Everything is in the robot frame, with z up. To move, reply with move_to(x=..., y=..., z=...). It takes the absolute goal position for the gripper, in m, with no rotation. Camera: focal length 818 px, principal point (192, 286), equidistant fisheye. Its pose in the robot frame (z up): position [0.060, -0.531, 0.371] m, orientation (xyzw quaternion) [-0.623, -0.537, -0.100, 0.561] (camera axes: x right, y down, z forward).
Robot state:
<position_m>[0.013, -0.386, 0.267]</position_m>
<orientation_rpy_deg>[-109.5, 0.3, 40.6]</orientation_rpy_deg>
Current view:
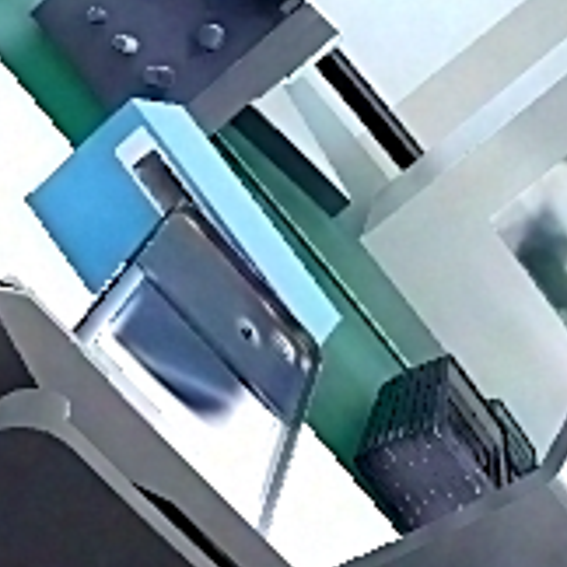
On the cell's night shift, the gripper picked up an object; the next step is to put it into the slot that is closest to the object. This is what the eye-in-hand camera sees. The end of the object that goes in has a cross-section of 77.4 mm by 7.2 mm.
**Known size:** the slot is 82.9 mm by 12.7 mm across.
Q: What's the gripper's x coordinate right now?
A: 0.013 m

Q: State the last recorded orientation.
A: [-109.5, 0.3, 40.6]
